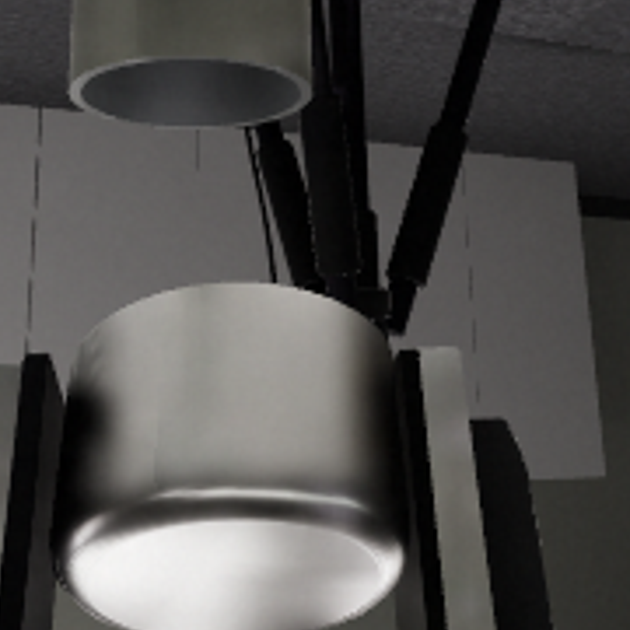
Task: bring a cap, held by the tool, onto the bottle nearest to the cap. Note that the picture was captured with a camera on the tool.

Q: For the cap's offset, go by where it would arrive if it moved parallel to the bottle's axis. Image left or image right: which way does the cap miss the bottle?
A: Image right
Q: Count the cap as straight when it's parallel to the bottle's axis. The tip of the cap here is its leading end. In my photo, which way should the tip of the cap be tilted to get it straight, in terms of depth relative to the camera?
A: Toward the camera
